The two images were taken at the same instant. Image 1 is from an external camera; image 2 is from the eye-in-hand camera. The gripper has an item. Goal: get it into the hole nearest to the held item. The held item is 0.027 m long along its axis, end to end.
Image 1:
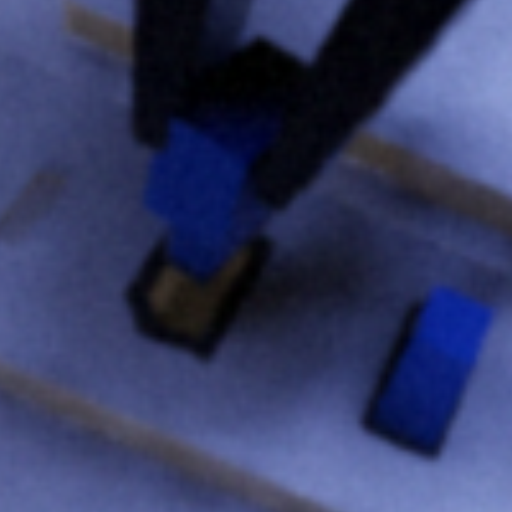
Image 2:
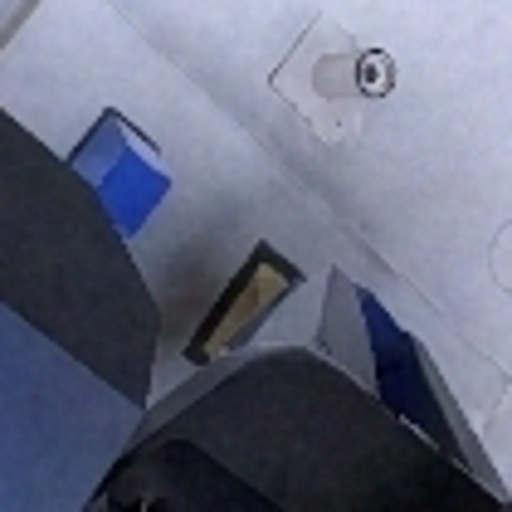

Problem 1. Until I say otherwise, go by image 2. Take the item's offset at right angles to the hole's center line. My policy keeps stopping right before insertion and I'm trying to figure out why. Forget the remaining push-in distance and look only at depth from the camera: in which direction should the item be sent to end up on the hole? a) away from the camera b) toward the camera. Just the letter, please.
a
